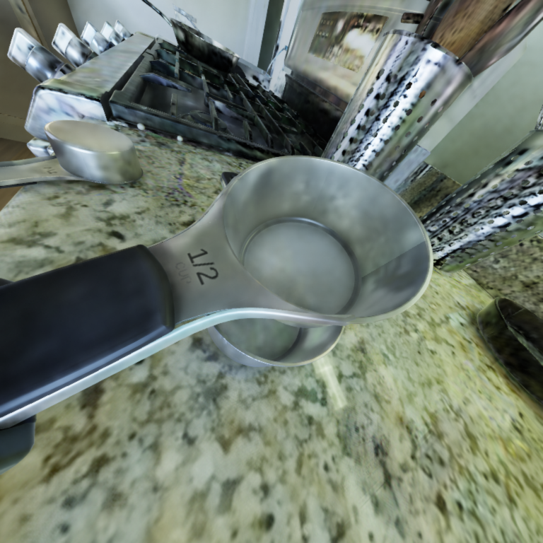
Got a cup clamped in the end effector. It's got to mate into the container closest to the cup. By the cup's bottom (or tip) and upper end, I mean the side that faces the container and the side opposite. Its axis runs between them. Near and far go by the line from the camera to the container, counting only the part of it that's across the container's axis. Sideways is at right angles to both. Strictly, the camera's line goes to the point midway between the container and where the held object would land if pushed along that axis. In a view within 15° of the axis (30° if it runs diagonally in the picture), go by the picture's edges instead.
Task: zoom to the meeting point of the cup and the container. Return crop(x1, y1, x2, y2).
crop(150, 180, 420, 450)
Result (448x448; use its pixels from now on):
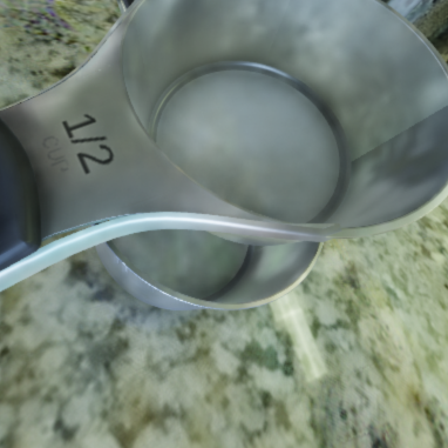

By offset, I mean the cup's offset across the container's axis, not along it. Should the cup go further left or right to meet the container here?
left

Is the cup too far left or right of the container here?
right

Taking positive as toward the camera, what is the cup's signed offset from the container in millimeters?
-5.2 mm

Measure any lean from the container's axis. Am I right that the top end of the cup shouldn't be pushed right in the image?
No

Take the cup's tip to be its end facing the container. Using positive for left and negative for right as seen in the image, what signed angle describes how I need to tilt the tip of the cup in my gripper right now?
6°

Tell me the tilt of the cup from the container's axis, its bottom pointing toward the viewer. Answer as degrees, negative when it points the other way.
-15
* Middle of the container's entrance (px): (217, 163)
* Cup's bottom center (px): (249, 140)
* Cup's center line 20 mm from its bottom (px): (270, 101)
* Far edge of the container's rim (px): (261, 107)
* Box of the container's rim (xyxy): [84, 78, 322, 301]
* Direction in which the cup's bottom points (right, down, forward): [-0.11, 0.46, 0.88]
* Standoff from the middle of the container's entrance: 12.2 mm
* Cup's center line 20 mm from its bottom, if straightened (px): (285, 95)
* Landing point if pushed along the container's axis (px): (233, 160)
